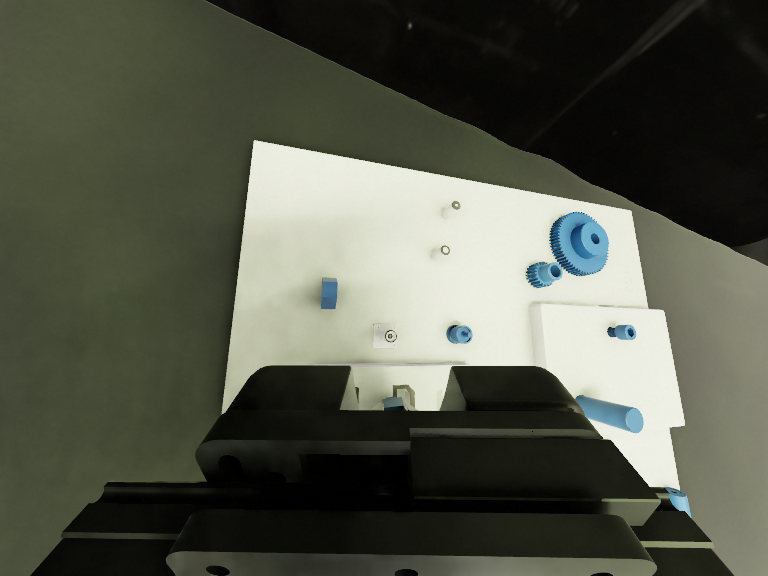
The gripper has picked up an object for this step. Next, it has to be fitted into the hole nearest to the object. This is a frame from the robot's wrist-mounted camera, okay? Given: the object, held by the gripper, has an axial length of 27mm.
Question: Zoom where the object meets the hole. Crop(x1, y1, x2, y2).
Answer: crop(330, 360, 430, 460)
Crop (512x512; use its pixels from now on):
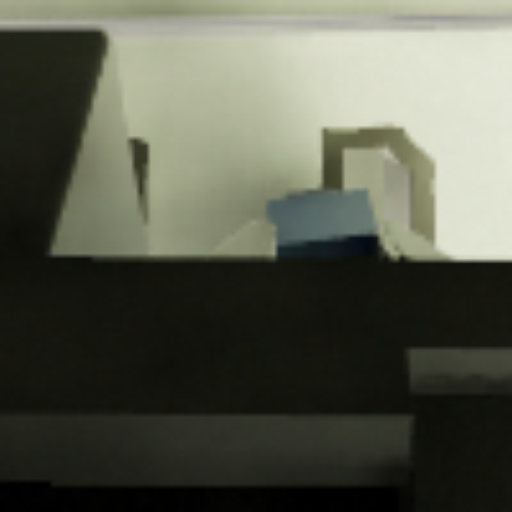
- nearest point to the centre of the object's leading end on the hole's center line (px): [389, 229]
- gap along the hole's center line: 4 mm
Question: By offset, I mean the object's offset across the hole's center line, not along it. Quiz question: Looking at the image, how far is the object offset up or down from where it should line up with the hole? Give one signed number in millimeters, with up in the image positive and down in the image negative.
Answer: -3 mm
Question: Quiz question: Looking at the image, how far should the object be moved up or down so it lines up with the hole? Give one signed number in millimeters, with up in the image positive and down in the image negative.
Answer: +3 mm
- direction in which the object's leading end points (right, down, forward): [0.00, 0.13, 0.99]
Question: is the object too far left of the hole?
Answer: yes
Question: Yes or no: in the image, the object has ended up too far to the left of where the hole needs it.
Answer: Yes
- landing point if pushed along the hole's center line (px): [314, 246]
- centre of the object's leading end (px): [324, 256]
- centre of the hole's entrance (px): [377, 220]
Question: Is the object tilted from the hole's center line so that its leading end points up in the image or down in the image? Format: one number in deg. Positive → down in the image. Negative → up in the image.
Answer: -2
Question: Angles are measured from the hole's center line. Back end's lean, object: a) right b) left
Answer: b
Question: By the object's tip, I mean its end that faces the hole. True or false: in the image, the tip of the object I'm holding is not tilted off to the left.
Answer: True
